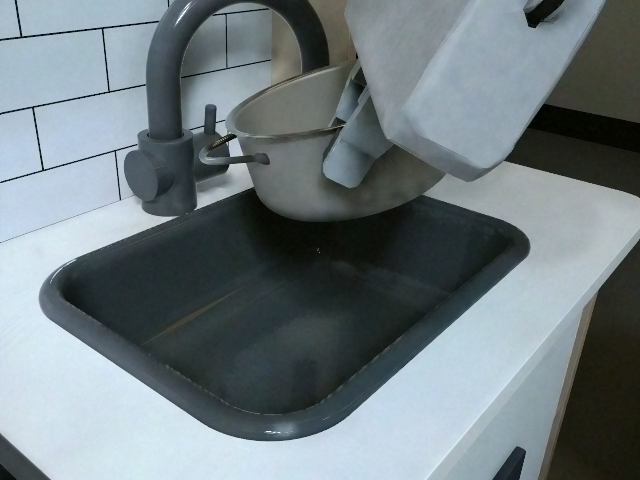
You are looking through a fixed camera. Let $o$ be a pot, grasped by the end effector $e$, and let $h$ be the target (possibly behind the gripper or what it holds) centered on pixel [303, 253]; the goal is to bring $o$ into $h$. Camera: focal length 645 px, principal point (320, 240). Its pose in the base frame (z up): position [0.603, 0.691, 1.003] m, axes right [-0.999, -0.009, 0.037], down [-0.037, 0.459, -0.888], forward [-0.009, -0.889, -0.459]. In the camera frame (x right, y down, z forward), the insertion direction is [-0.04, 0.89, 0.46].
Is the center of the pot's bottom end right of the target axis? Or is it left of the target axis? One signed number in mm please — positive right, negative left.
28.9
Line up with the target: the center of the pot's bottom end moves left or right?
left
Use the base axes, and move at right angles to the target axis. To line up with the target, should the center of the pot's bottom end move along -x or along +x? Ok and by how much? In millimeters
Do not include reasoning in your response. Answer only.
29.4 mm +x
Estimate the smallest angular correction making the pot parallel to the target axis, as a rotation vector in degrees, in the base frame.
[0, -17, 0]
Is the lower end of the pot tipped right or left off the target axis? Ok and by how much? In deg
17° right
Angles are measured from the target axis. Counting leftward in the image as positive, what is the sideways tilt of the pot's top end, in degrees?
17°
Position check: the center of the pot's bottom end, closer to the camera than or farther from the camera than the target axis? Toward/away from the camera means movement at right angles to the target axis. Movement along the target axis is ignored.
farther
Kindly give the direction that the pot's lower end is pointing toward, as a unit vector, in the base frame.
[-0.28, -0.01, -0.96]
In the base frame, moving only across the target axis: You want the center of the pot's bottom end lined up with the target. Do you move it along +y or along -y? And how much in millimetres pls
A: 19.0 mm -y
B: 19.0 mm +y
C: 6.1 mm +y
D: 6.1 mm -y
B
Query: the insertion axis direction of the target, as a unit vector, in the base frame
[0.00, 0.00, -1.00]
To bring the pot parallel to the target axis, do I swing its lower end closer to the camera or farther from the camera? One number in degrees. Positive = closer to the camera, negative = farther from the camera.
1
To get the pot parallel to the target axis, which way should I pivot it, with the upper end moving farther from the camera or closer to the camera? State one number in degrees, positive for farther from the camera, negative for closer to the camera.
1
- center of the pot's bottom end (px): (359, 181)
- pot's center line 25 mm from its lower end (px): (349, 139)
